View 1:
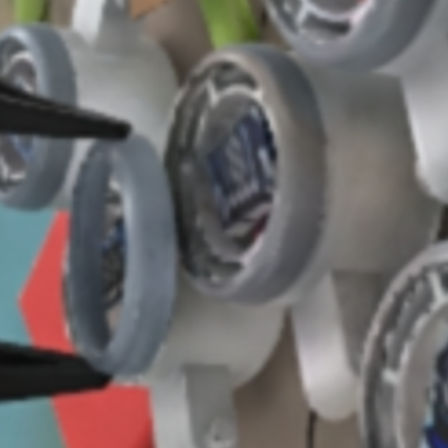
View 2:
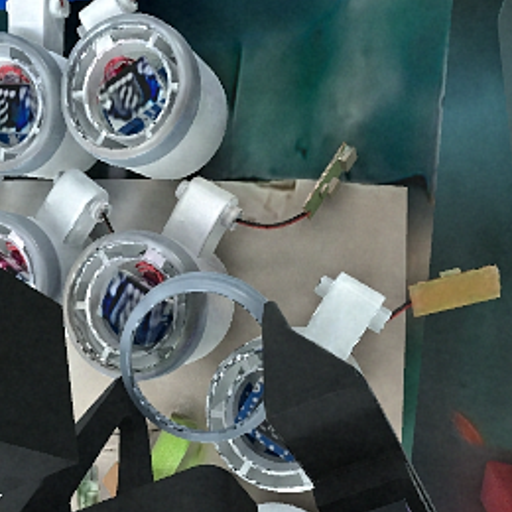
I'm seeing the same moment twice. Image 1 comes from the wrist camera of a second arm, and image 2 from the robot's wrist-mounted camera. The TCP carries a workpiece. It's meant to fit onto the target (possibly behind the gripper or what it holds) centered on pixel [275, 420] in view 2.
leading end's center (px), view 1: (135, 254)
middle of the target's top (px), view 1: (101, 278)
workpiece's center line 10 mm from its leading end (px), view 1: (100, 254)
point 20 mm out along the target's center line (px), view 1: (40, 275)
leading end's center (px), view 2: (205, 354)
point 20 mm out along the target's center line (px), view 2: (262, 435)
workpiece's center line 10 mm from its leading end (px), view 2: (199, 362)
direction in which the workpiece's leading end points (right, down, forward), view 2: [0.19, -0.16, 0.97]
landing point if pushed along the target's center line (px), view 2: (212, 351)
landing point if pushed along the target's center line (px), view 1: (161, 255)
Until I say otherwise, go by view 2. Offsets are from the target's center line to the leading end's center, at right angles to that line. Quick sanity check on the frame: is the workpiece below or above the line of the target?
Above
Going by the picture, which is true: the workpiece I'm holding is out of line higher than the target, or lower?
higher
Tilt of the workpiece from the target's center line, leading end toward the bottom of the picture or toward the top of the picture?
up
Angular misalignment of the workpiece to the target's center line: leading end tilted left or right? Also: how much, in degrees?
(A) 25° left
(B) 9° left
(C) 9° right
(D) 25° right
B
